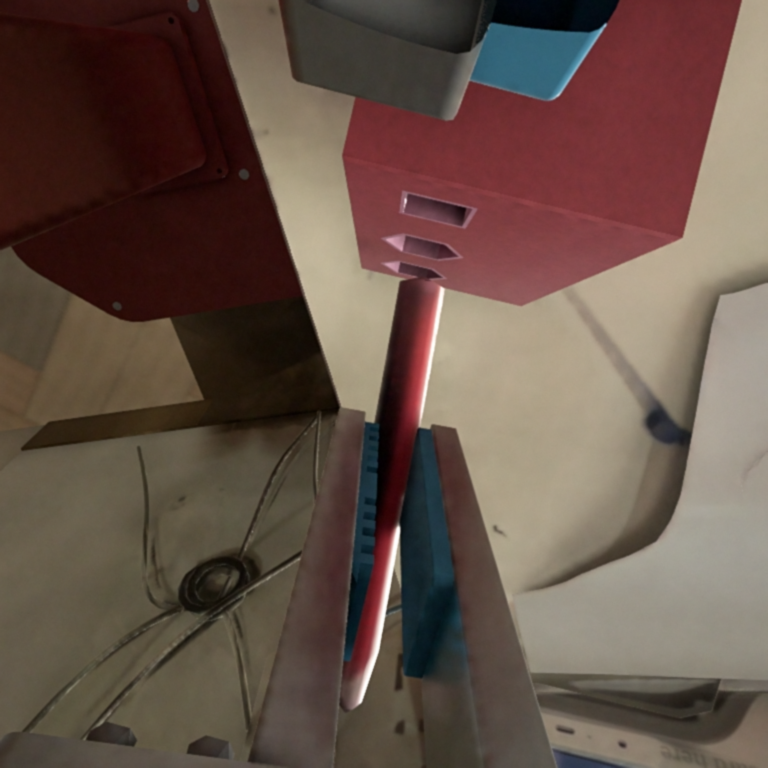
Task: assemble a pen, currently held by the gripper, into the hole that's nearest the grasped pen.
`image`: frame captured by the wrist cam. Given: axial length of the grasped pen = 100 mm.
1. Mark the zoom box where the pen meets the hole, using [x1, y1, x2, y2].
[270, 220, 530, 480]
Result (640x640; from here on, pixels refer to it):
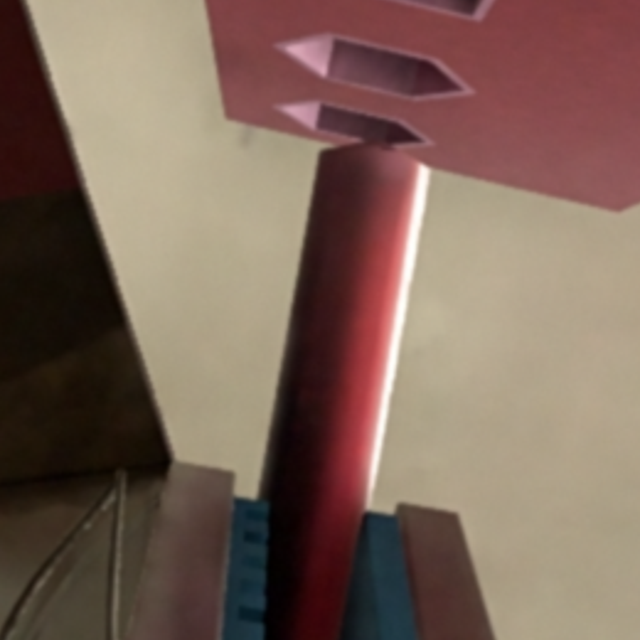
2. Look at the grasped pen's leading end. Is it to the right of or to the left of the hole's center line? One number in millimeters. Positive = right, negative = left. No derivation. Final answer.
+1.7
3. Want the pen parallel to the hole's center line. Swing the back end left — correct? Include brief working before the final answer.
Leading end at (378, 138)
30 mm back along its center line: (321, 457)
If it were straight, that would be at (303, 453)
The difference has a component of 17.8 px right
At about 10.79 px/mm, that's 17.8 / 10.79 = 1.6 mm
Its back end leans asin(1.6 / 30) = 3° that way, so its leading end points left
Answer: Yes
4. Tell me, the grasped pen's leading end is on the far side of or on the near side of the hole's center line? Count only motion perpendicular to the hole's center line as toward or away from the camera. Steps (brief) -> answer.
Leading end at (378, 138), hole at (374, 69)
Gap along the axis ≈ 4.8 mm
Pushed straight in, it lands at (389, 88)
Its miss has a component of 15.0 px to the far side
Scale that way ≈ 2.53 px/mm
Offset = 15.0 / 2.53 = 5.9 mm
Answer: Far side
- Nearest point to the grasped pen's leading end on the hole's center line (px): (362, 122)
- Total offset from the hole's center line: 6.2 mm
